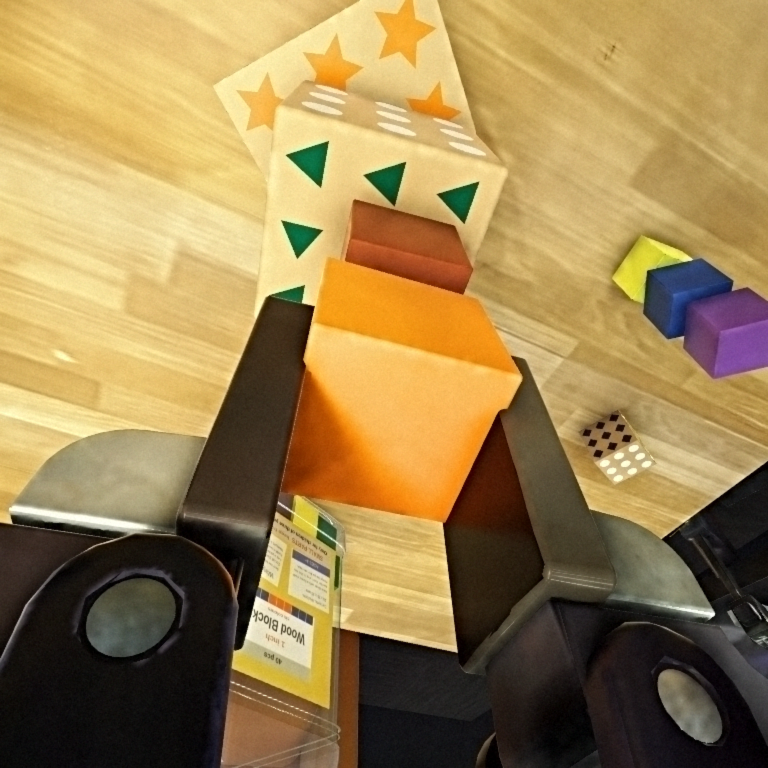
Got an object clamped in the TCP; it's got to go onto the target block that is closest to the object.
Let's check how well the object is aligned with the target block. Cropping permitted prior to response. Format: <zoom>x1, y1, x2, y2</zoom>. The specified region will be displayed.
<zoom>180, 200, 580, 600</zoom>
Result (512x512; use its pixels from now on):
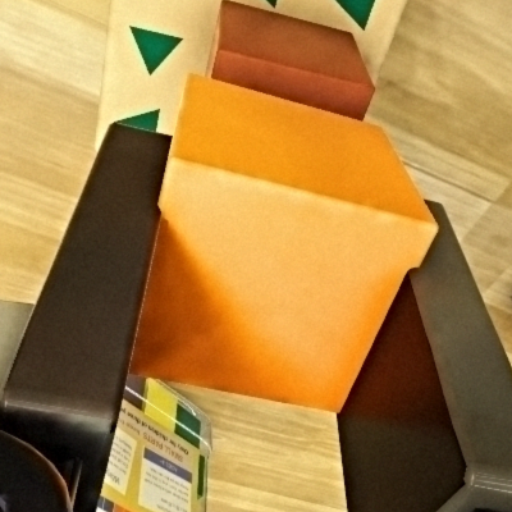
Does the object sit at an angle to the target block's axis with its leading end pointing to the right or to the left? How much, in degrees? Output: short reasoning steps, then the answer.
Leading end at (259,188)
20 mm back along its center line: (266,273)
If it were straight, that would be at (263,289)
The difference has a component of 3.9 px to the right
At about 9.43 px/mm, that's 3.9 / 9.43 = 0.4 mm
Its tail end leans asin(0.4 / 20) = 1° that way, so its leading end points to the left
=> left, 1°
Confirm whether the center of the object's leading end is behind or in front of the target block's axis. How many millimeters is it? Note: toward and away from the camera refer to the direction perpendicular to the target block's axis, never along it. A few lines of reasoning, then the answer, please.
Leading end at (259,188), target block at (277,138)
Gap along the axis ≈ 21.4 mm
Pushed straight on, it lands at (255,115)
Its miss has a component of 24.0 px toward the viewer
Scale that way ≈ 5.55 px/mm
Offset = 24.0 / 5.55 = 4.3 mm
=> in front, 4.3 mm
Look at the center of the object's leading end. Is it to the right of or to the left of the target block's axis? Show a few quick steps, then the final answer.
Leading end at (259,188), target block at (277,138)
Gap along the axis ≈ 21.4 mm
Pushed straight on, it lands at (255,115)
Its miss has a component of 19.7 px to the left
Scale that way ≈ 6.15 px/mm
Offset = 19.7 / 6.15 = 3.2 mm
=> left
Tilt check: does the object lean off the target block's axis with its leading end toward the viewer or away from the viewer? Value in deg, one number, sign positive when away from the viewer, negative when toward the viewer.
6
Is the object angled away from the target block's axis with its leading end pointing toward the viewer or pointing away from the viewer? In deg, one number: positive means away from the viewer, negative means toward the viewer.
6
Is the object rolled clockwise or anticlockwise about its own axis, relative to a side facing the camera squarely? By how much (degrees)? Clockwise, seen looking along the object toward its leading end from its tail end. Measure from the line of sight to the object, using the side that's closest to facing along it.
clockwise, 21°
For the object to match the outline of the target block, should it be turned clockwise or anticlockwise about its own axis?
anticlockwise
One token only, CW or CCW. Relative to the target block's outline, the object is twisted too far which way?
CW
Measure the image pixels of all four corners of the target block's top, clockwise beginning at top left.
(217,47), (378,87), (327,213), (185,184)
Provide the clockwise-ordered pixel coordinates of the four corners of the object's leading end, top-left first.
(187,70), (383,126), (316,283), (145,244)
